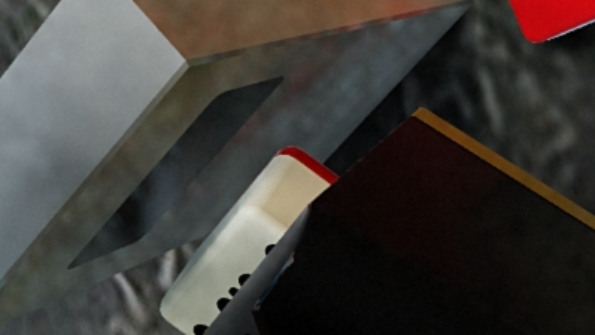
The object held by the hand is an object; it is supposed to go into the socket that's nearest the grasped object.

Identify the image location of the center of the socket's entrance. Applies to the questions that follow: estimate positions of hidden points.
(176, 172)

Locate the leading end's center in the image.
(218, 227)

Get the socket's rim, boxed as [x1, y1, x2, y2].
[62, 74, 288, 272]

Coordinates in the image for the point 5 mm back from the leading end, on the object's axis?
(250, 250)

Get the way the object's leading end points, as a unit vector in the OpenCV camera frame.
[-0.80, -0.60, -0.08]

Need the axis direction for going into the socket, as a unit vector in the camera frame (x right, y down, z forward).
[-0.66, -0.72, 0.19]

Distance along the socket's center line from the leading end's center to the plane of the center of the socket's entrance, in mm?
9.0 mm

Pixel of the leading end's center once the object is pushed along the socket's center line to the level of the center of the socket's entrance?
(173, 175)

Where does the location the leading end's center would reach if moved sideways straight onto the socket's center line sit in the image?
(221, 225)

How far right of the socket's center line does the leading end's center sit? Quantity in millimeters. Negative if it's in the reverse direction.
-0.5

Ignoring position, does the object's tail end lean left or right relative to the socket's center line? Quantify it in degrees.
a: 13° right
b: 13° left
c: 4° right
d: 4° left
a

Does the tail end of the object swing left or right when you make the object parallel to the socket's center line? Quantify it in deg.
left, 13°

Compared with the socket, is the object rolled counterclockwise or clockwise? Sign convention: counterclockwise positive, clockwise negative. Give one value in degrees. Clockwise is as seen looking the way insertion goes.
+21

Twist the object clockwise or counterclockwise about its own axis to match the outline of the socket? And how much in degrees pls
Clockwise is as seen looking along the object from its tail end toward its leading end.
clockwise, 21°

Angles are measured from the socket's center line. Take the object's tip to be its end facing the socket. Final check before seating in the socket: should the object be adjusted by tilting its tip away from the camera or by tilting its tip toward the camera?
It should be adjusted by tilting its tip 14° away from the camera.

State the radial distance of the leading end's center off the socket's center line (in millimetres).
0.5 mm
